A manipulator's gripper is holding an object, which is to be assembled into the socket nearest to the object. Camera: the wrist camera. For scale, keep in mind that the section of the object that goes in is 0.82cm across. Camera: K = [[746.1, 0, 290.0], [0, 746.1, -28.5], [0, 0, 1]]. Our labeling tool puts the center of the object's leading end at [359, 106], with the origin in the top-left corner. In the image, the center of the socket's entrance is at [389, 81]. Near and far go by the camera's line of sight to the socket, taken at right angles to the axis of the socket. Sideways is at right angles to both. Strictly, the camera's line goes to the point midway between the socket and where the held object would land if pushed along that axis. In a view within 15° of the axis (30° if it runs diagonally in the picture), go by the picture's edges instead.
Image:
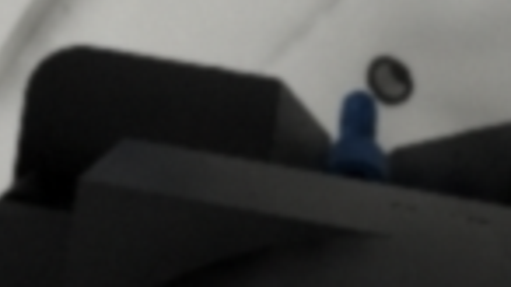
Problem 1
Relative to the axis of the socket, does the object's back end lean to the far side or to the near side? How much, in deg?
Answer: Near side, 12°

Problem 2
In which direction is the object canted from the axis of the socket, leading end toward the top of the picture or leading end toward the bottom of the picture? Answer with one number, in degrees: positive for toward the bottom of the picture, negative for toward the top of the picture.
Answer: -24

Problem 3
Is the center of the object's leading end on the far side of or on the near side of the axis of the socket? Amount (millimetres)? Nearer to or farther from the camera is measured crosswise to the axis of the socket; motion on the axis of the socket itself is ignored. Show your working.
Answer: Leading end at [359, 106], socket at [389, 81]
Gap along the axis ≈ 17.7 mm
Pushed straight in, it lands at [391, 81]
Its miss has a component of 1.9 px to the near side
Scale that way ≈ 3.4 px/mm
Offset = 1.9 / 3.4 = 0.6 mm
Final answer: Near side, 0.6 mm
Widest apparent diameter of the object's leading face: 36 px
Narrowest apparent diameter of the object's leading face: 30 px
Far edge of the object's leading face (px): [347, 117]
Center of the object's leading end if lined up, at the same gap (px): [356, 105]
